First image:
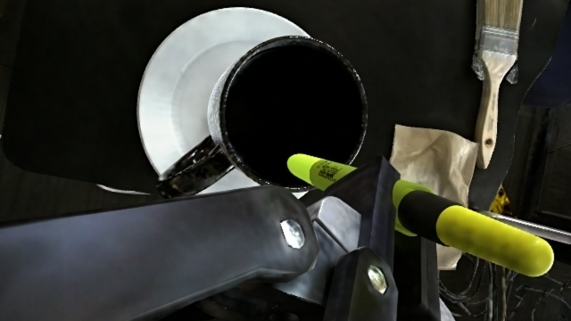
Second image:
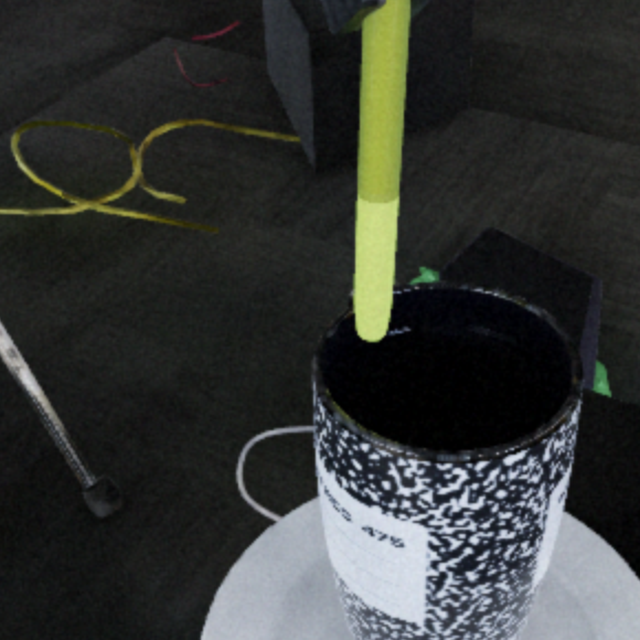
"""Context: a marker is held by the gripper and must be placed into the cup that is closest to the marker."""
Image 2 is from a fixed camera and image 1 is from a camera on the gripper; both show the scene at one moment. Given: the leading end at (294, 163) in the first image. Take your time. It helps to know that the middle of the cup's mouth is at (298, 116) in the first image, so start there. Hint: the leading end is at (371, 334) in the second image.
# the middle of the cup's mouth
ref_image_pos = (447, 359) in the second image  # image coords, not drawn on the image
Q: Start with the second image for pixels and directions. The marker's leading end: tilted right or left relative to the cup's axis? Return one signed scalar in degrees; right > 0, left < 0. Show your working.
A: Leading end at (371, 334)
50 mm back along its center line: (377, 197)
If it were straight, that would be at (370, 203)
The difference has a component of 6.8 px right
At about 3.36 px/mm, that's 6.8 / 3.36 = 2.0 mm
Its back end leans asin(2.0 / 50) = 2° that way, so its leading end points left
Answer: -2

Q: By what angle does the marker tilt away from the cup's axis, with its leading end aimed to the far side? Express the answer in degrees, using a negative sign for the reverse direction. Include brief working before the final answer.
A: Leading end at (371, 334)
50 mm back along its center line: (377, 197)
If it were straight, that would be at (370, 203)
The difference has a component of 6.8 px to the far side
At about 1.78 px/mm, that's 6.8 / 1.78 = 3.8 mm
Its back end leans asin(3.8 / 50) = 4° that way, so its leading end points to the near side
Answer: -4

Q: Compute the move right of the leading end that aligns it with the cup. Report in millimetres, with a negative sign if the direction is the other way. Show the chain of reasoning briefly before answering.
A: Leading end at (371, 334), cup at (447, 359)
Gap along the axis ≈ 3.0 mm
Pushed straight in, it lands at (371, 341)
Its miss has a component of 75.8 px left
Scale that way ≈ 3.09 px/mm
Offset = 75.8 / 3.09 = 24.5 mm
Answer: 24.5

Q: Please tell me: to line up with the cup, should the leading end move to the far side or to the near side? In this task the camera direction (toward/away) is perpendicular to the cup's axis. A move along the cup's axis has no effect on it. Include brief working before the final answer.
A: The second image: leading end at (371, 334), cup at (447, 359)
The first image: leading end at (294, 163), cup at (298, 116)
Let g be the gap along the axis, d the offset away from the second image's camera, and s the offset to the right in the second image
s ≈ -24.5 mm
In the second image it looks 6.8 mm out along the axis: 0.76 g + 0.64 d + 0.03 s = 6.8
In the first image it looks -1.9 mm out along the axis: 0.32 g - 0.93 d - 0.19 s = -1.9
Solving: g = 3.1 mm, d = 8.1 mm
Answer: near side
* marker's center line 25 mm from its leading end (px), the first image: (306, 167)
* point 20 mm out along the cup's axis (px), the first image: (311, 116)
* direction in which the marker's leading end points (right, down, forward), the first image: [-0.21, -0.09, 0.97]
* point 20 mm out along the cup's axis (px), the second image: (449, 310)
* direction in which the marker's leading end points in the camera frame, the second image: [-0.04, 0.83, 0.55]
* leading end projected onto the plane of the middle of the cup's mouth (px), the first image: (293, 162)

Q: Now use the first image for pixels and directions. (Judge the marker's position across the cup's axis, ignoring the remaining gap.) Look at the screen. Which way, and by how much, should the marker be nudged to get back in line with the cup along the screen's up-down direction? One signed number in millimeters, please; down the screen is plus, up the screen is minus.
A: -25.8 mm

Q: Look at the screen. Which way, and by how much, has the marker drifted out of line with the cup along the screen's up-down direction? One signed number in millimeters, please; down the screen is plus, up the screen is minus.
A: +25.8 mm
